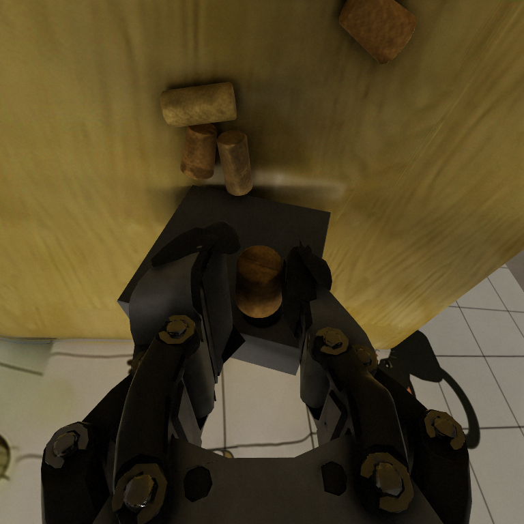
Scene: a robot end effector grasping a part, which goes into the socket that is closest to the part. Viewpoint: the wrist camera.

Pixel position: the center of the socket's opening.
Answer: (262, 308)
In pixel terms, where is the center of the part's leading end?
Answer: (258, 296)
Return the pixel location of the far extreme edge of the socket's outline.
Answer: (262, 289)
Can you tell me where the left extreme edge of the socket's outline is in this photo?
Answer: (240, 307)
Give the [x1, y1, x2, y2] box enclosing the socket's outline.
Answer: [240, 289, 283, 327]
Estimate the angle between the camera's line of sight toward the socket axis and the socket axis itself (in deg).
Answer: 29.0°
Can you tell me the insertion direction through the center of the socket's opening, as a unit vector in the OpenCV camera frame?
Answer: [-0.02, 0.61, 0.79]
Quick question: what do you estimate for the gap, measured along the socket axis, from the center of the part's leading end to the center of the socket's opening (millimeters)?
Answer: 22.0 mm
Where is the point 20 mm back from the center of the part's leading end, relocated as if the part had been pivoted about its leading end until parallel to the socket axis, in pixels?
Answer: (259, 271)
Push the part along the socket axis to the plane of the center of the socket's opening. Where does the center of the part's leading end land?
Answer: (258, 317)
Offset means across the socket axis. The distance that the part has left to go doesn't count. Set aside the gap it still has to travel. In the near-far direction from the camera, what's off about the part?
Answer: It's too near the camera.
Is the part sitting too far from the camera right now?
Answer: No
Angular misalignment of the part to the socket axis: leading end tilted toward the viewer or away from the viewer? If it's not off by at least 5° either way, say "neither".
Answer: away
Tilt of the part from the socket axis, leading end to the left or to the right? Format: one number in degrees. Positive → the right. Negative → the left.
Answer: 0.0
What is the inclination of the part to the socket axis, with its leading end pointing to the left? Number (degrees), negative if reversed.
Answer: 0.0
